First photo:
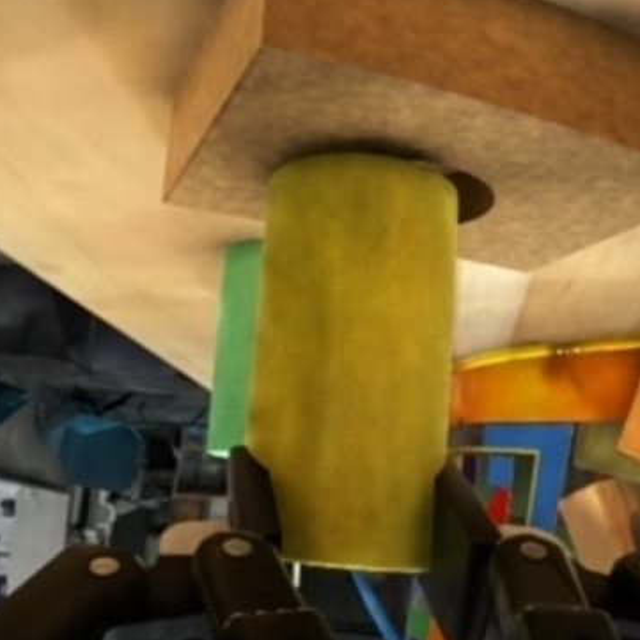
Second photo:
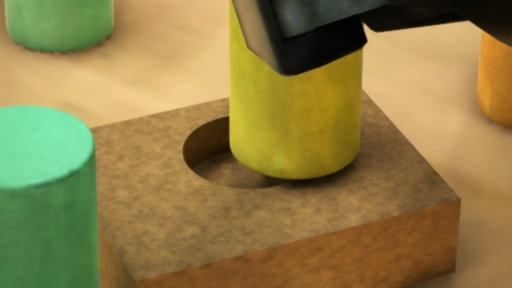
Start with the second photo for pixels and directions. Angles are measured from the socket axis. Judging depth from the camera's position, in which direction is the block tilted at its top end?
Away from the camera's position
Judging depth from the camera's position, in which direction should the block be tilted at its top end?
Toward the camera's position
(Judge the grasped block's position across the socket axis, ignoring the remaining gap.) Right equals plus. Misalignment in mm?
13 mm
